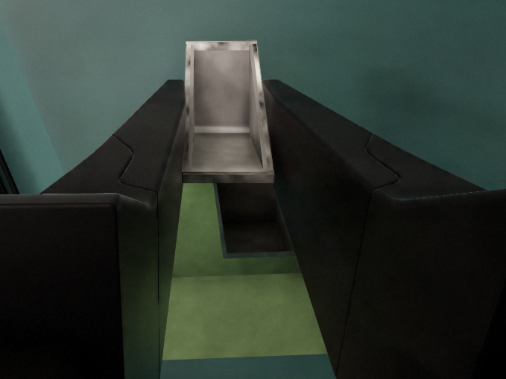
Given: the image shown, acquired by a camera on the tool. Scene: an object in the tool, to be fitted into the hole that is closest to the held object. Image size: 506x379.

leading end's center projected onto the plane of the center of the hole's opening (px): [224, 248]
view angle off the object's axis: 72 deg
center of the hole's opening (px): [255, 210]
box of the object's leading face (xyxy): [181, 141, 274, 186]
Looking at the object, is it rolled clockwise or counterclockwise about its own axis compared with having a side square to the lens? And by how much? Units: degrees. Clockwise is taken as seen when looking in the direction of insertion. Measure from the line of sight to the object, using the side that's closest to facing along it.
3 deg counterclockwise
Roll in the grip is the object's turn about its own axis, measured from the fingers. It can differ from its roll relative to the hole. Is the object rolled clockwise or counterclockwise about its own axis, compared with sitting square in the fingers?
clockwise
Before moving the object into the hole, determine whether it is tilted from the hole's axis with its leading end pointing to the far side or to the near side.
near side
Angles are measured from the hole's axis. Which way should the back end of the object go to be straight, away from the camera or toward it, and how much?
Toward the camera, 12 degrees.
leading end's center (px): [224, 160]
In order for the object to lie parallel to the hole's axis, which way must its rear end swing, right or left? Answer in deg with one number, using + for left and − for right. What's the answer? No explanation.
-1
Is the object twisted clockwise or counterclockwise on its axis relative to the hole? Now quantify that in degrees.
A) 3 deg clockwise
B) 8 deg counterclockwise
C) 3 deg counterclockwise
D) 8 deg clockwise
A
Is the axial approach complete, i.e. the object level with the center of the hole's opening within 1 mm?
no
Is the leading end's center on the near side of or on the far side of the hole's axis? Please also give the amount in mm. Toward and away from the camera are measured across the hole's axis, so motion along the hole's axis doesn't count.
15.8 mm to the near side
